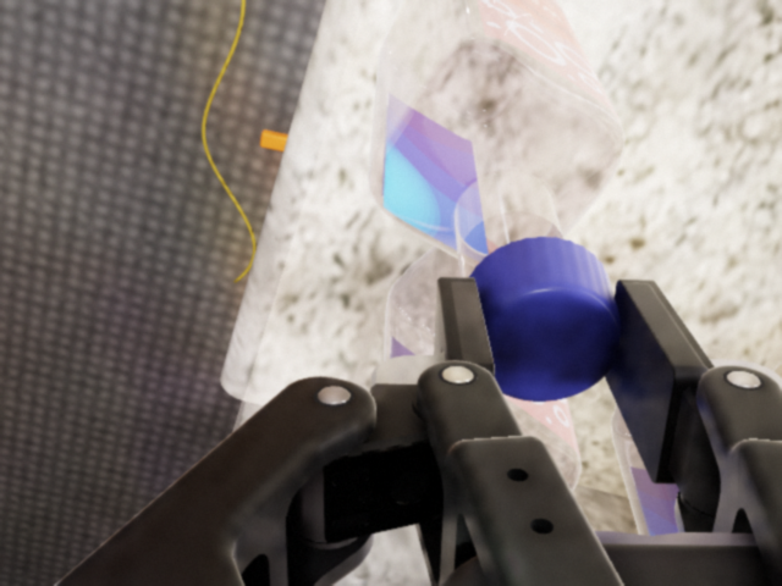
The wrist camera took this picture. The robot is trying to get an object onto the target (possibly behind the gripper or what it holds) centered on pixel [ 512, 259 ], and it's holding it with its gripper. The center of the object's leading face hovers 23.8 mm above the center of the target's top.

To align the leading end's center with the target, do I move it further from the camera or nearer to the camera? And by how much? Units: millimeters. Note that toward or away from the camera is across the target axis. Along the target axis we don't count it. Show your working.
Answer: Leading end at (536, 298), target at (512, 259)
Gap along the axis ≈ 23.8 mm
Pushed straight on, it lands at (523, 240)
Its miss has a component of 15.6 px nearer to the camera
Scale that way ≈ 3.6 px/mm
Offset = 15.6 / 3.6 = 4.3 mm
=> 4.3 mm further

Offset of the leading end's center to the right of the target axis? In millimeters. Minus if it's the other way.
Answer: 3.4

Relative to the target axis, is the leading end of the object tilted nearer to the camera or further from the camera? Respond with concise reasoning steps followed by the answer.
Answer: Leading end at (536, 298)
10 mm back along its center line: (542, 328)
If it were straight, that would be at (542, 326)
The difference has a component of 1.1 px further from the camera
At about 3.95 px/mm, that's 1.1 / 3.95 = 0.3 mm
Its back end leans asin(0.3 / 10) = 2° that way, so its leading end points nearer to the camera
=> nearer
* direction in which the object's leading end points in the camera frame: [0.01, -0.59, 0.81]
